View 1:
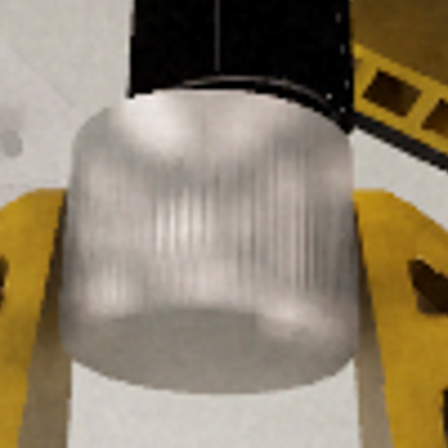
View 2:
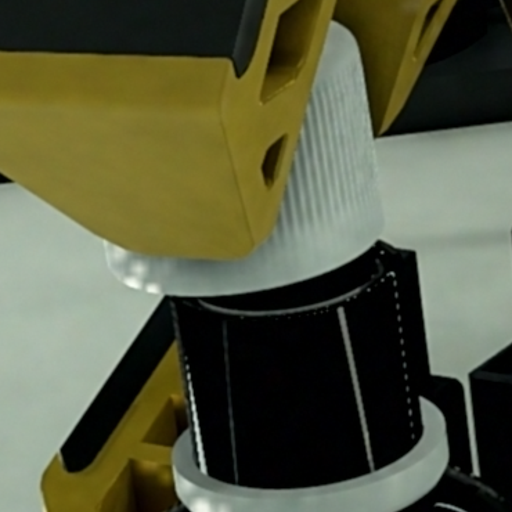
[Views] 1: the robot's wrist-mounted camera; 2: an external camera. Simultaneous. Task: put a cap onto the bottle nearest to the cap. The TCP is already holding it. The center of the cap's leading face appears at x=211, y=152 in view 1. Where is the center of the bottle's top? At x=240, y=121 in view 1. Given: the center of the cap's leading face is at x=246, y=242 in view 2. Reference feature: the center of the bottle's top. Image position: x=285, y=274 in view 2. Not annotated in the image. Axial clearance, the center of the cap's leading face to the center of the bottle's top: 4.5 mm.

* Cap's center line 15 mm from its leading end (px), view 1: x=208, y=305
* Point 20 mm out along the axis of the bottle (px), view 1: x=239, y=321
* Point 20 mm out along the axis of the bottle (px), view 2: x=259, y=83
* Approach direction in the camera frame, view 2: [0.15, 0.91, 0.39]
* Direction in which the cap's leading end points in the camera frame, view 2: [0.17, 0.91, 0.38]
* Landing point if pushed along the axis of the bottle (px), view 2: x=251, y=284
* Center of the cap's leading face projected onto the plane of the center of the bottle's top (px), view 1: x=212, y=110
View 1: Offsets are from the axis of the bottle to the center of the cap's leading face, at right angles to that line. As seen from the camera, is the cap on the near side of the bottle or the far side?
near
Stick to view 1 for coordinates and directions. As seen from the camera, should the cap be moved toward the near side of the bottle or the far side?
far
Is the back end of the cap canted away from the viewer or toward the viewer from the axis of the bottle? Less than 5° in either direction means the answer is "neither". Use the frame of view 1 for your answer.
neither
